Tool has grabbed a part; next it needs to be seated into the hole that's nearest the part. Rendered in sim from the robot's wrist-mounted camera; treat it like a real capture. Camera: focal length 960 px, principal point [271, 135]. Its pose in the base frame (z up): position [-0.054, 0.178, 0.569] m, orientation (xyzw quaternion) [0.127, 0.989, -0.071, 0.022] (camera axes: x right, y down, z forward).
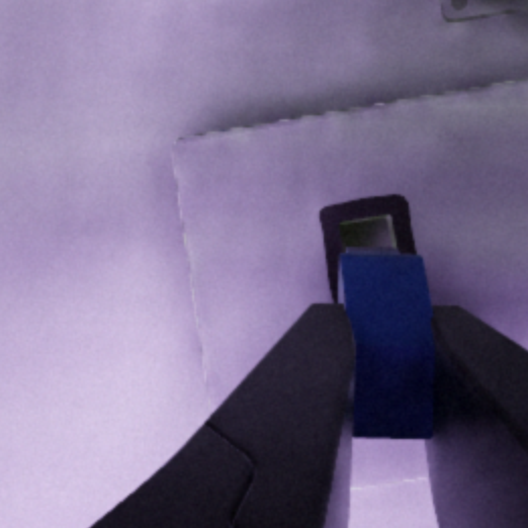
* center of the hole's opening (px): [377, 289]
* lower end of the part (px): [370, 318]
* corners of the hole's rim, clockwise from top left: [337, 221], [391, 212], [417, 357], [362, 366]
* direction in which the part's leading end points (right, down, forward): [0.01, -0.10, 0.99]
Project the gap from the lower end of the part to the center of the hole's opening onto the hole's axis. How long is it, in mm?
Hard to tell from nearly end-on: probably 0 to 12 mm. A look from the side would settle it.
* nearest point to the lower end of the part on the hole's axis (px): [379, 290]
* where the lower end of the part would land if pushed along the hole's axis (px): [368, 316]
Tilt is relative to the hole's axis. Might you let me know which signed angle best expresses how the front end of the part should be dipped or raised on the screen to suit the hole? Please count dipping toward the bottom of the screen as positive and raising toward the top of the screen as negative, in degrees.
+13.6°
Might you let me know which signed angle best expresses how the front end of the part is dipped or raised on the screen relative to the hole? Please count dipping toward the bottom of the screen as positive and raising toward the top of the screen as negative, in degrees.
-13.6°
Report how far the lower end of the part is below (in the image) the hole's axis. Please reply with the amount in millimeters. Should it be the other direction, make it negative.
3.6
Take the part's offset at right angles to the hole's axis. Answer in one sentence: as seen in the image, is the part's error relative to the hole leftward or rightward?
Its error is leftward.
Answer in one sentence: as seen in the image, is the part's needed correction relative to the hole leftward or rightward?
Its needed correction is rightward.
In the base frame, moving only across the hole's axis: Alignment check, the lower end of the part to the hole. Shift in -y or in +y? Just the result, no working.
-y
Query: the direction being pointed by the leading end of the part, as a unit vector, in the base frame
[-0.01, -0.24, -0.97]
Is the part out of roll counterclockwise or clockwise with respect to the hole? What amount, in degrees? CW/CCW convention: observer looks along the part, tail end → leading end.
10.7 degrees clockwise
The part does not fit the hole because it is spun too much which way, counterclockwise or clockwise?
clockwise
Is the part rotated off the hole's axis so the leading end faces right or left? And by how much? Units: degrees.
2.6 degrees left
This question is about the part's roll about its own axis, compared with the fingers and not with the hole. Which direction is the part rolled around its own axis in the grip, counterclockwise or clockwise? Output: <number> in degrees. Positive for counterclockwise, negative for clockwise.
-0.3
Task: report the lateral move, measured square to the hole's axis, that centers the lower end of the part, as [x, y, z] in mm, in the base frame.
[-2.0, -3.2, 0.0]
